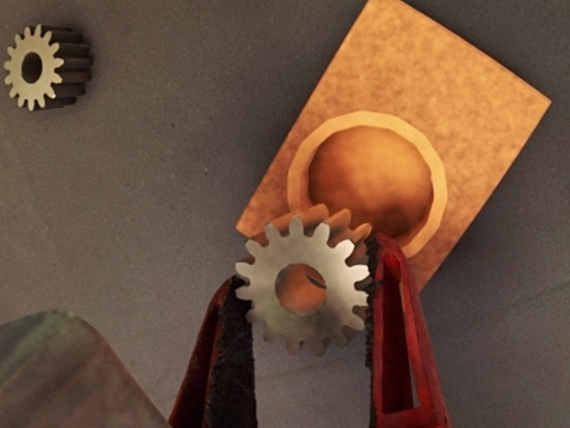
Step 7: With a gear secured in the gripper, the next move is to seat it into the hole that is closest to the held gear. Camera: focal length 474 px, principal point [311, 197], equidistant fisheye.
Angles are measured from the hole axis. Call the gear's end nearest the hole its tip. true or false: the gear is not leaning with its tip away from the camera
false
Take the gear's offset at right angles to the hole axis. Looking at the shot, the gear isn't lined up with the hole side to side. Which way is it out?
Left
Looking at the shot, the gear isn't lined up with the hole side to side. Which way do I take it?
Right
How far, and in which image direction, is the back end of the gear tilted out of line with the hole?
9° to the left
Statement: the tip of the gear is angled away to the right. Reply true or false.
true
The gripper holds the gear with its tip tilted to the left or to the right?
The tip is tilted to the right.
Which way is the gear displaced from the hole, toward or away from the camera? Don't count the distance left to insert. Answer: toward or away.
away
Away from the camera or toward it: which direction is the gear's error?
Away from the camera.
